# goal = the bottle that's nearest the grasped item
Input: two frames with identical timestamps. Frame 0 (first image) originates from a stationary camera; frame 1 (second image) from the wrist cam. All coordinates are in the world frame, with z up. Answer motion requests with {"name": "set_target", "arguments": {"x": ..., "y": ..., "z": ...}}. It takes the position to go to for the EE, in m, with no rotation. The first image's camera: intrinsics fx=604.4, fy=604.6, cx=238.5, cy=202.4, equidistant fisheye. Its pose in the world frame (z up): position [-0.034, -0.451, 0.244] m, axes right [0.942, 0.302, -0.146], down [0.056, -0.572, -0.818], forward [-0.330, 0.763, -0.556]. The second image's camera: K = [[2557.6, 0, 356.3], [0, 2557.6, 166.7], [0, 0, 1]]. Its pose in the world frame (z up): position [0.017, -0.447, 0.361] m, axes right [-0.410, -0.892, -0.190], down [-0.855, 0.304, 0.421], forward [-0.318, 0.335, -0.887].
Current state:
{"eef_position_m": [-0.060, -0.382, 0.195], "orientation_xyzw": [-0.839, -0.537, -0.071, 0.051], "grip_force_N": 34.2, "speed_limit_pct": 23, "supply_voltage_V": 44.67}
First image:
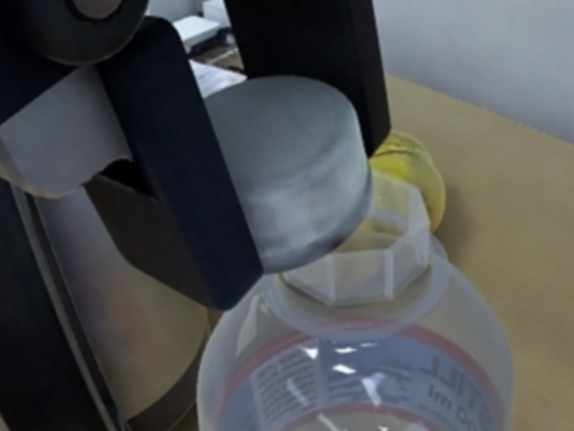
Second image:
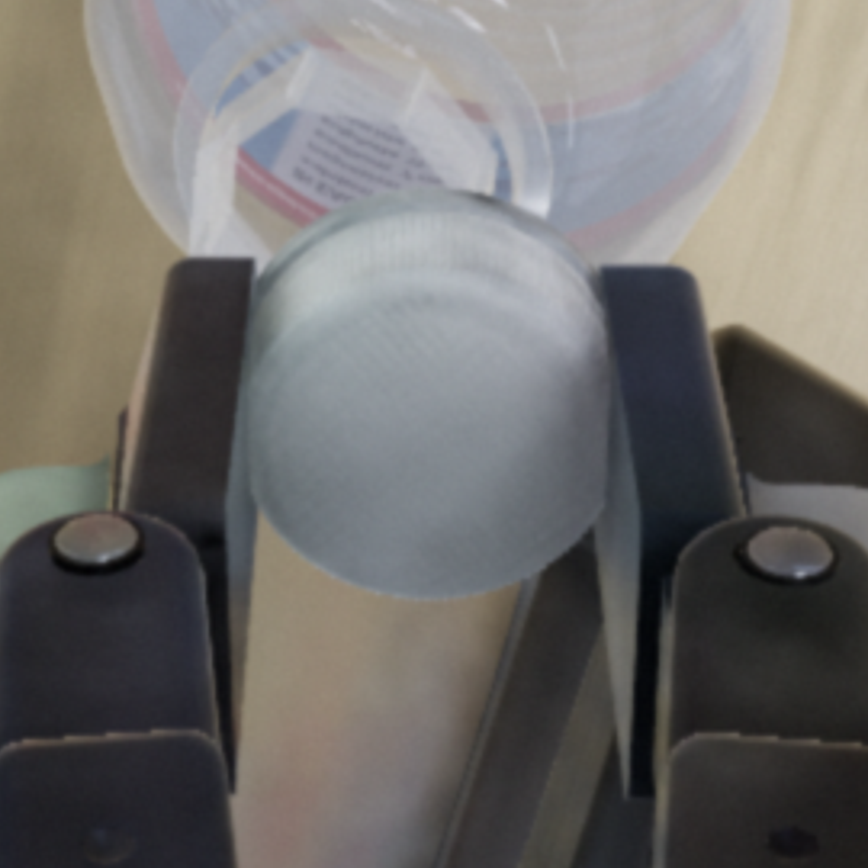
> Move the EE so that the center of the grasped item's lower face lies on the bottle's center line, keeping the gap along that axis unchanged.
{"name": "set_target", "arguments": {"x": -0.049, "y": -0.378, "z": 0.195}}

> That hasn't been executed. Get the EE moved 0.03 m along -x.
{"name": "set_target", "arguments": {"x": -0.090, "y": -0.382, "z": 0.195}}
